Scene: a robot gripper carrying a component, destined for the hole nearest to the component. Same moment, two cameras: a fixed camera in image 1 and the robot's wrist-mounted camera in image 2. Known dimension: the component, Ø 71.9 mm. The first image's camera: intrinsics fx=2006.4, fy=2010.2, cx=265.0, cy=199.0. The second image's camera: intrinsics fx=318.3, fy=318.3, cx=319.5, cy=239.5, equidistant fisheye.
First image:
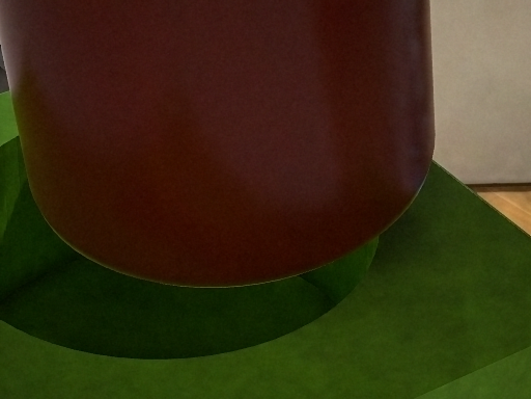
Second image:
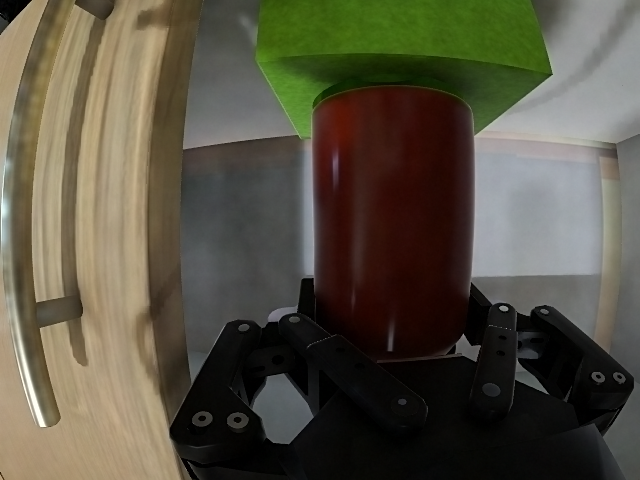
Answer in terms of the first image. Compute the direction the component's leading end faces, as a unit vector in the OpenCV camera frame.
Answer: [0.08, 0.77, 0.63]
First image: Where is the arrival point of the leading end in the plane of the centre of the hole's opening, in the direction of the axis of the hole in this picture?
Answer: (232, 190)
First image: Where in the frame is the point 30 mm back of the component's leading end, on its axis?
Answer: (216, 24)
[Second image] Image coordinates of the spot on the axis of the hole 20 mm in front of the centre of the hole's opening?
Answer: (391, 146)
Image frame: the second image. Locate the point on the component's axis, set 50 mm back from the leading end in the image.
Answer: (393, 218)
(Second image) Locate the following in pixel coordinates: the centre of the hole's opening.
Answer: (389, 108)
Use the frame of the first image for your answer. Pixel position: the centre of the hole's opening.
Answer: (162, 219)
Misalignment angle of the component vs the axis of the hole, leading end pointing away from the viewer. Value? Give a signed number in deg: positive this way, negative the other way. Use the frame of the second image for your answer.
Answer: -6.7
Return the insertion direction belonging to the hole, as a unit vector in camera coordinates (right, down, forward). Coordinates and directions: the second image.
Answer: [0.00, -1.00, -0.03]
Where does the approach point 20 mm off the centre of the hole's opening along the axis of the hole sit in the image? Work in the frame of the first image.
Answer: (160, 123)
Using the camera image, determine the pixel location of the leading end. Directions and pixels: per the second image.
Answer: (391, 107)
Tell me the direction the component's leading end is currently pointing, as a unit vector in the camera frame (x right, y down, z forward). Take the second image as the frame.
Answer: [-0.01, -0.99, -0.15]
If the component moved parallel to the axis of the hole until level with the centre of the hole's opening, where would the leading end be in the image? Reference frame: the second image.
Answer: (391, 96)
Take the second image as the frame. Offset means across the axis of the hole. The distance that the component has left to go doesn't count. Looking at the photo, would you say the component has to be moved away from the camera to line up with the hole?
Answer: Yes
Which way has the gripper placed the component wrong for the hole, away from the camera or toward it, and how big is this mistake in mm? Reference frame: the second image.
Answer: Toward the camera, 15 mm.
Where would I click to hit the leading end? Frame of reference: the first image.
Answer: (232, 164)
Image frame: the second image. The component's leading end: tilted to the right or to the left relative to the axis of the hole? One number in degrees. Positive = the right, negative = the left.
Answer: 1.0
